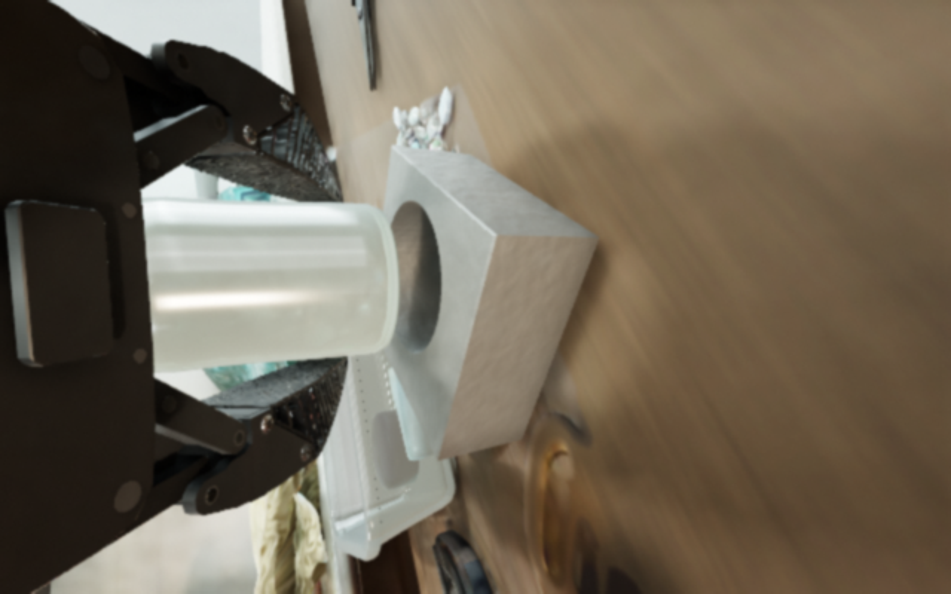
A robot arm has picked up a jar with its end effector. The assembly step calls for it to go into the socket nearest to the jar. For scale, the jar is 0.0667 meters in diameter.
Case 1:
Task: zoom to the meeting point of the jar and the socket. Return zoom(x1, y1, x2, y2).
zoom(150, 60, 570, 480)
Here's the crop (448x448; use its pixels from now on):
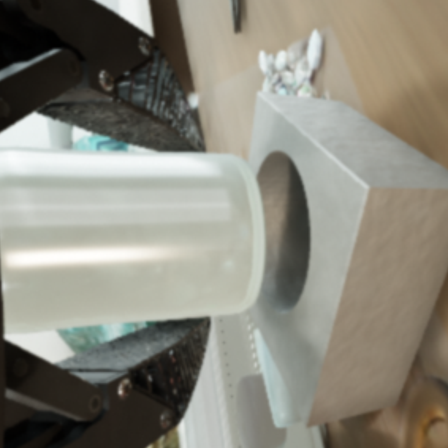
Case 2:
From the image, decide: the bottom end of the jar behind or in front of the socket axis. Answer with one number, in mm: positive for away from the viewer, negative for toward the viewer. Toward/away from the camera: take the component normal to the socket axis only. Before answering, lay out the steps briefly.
Leading end at [248, 234], socket at [275, 232]
Gap along the axis ≈ 8.7 mm
Pushed straight in, it lands at [267, 233]
Its miss has a component of 8.4 px away from the viewer
Scale that way ≈ 0.83 px/mm
Offset = 8.4 / 0.83 = 10.1 mm
Final answer: 10.1
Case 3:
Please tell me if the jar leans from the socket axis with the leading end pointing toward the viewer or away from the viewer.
toward
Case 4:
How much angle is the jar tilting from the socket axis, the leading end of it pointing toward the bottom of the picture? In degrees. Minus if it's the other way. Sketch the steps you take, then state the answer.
Leading end at [248, 234]
50 mm back along its center line: [118, 238]
If it were straight, that would be at [118, 238]
The difference has a component of 0.2 px toward the top of the picture
At about 2.64 px/mm, that's 0.2 / 2.64 = 0.1 mm
Its back end leans asin(0.1 / 50) = 0° that way
Final answer: 0
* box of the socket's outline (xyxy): [250, 151, 310, 313]
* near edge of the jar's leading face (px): [268, 233]
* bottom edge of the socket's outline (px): [278, 312]
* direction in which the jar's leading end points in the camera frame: [0.90, -0.05, 0.43]
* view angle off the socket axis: 69°
